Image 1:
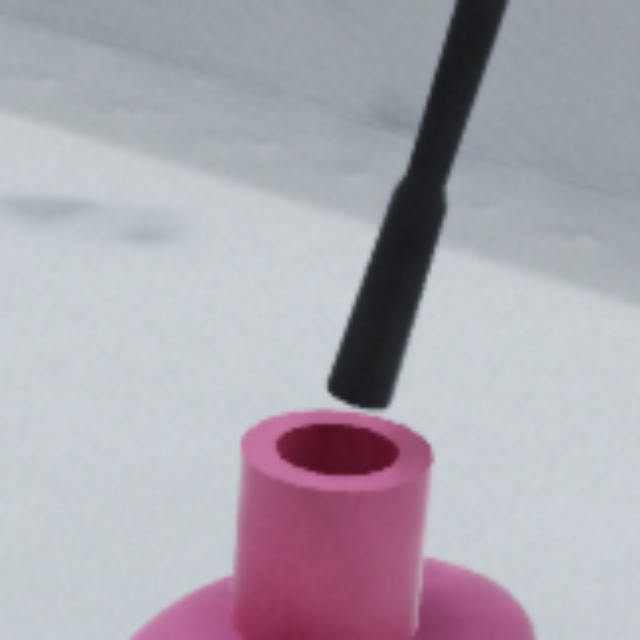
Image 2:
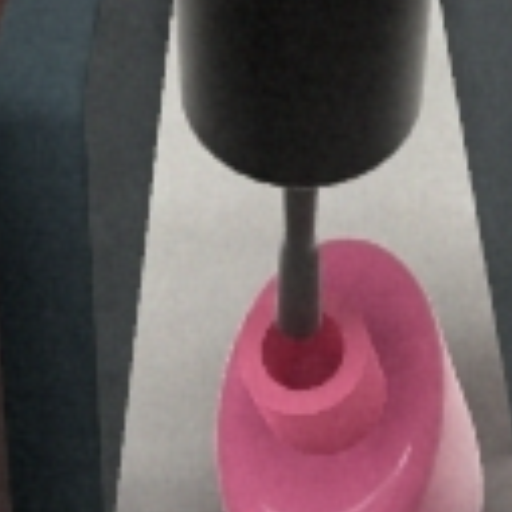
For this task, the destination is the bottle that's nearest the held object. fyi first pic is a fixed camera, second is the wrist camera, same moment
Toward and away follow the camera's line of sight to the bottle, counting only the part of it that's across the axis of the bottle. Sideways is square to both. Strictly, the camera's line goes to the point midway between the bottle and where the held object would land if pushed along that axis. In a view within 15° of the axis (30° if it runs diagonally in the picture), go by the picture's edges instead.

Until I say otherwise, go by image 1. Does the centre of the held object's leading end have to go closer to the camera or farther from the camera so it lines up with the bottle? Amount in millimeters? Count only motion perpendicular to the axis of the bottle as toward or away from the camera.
Closer, 1.2 mm
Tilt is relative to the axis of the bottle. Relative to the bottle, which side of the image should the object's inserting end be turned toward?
Right
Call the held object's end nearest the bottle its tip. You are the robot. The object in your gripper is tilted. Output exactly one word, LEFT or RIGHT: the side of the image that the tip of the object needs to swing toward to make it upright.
RIGHT
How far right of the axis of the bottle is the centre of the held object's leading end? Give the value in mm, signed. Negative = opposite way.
1.0
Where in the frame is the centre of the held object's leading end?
(358, 394)
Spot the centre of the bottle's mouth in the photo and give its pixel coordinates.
(337, 449)
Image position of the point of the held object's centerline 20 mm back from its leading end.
(465, 55)
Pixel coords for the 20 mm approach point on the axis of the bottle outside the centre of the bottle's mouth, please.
(365, 103)
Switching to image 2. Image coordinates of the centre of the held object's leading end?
(298, 318)
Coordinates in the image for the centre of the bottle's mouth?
(302, 348)
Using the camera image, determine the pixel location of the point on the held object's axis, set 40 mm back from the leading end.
(302, 28)
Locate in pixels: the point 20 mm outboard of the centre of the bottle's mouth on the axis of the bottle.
(257, 253)
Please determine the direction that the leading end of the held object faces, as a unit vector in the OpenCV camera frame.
[0.01, 0.63, 0.77]
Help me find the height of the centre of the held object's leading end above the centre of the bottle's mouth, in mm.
3.0 mm
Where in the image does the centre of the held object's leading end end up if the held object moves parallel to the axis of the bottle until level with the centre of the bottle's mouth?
(304, 331)
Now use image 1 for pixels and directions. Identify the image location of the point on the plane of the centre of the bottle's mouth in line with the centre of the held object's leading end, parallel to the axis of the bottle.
(354, 442)
